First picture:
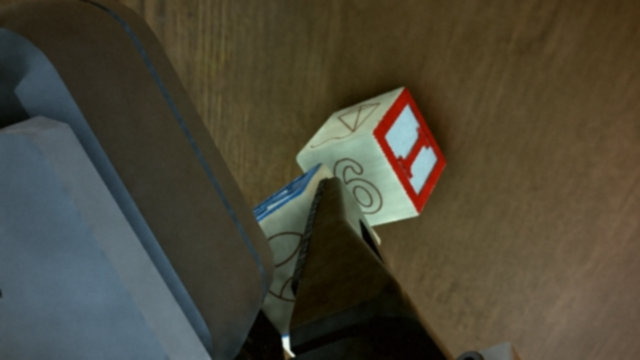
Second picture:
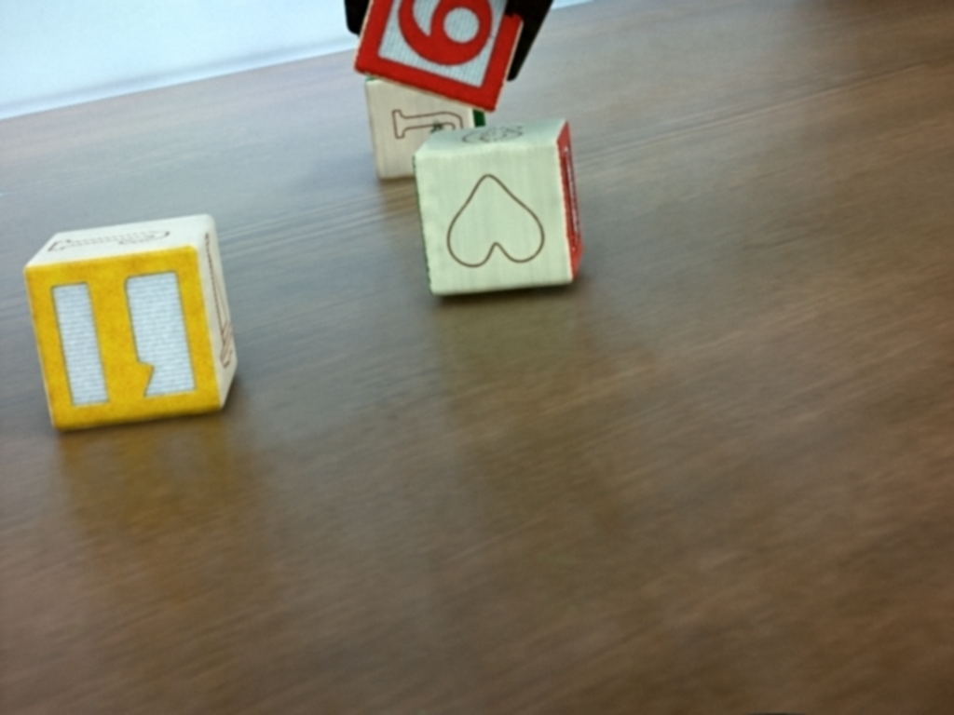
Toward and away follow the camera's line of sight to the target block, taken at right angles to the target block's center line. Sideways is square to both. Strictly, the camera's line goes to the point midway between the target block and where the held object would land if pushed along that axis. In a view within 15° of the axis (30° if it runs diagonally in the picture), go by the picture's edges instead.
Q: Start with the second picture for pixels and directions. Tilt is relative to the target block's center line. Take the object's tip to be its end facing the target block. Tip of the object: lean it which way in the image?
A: Right

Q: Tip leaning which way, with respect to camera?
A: Toward the camera.

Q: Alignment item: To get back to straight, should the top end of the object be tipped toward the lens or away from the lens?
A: The top end should be tipped 6.9° toward the lens.

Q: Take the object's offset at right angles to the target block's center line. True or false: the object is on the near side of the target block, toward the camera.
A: True

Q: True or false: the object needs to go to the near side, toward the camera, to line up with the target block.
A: False

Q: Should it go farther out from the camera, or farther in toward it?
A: Farther out from the camera, 2.1 mm.

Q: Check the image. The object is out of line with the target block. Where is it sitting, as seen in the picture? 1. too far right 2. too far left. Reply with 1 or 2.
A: 2

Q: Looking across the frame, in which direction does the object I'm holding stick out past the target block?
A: To the left.
